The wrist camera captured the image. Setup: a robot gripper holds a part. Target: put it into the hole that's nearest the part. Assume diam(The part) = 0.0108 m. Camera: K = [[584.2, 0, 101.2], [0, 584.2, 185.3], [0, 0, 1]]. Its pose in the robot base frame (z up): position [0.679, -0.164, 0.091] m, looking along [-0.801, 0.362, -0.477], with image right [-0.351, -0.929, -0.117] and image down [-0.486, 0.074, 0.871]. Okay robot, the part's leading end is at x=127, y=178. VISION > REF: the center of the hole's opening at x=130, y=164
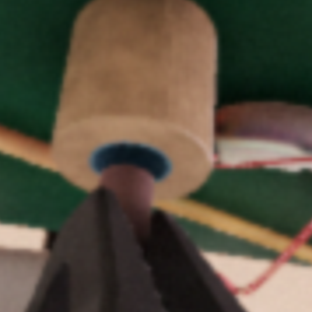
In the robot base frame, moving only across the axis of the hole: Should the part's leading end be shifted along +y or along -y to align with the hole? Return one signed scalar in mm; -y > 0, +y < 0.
0.4

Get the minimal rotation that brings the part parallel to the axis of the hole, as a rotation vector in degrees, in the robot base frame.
[0, -5, 0]

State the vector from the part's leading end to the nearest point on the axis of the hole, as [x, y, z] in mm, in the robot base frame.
[0.4, -0.4, 0.0]

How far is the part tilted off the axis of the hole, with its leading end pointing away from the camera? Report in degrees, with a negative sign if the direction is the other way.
4.8

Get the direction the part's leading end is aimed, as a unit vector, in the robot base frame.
[-0.09, 0.00, -1.00]
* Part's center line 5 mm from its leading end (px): x=124, y=199
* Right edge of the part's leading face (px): x=155, y=181
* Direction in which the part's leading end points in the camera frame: [0.15, -0.82, 0.55]
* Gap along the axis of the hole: 2.7 mm
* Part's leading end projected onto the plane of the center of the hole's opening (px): x=128, y=166
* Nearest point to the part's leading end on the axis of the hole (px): x=128, y=176
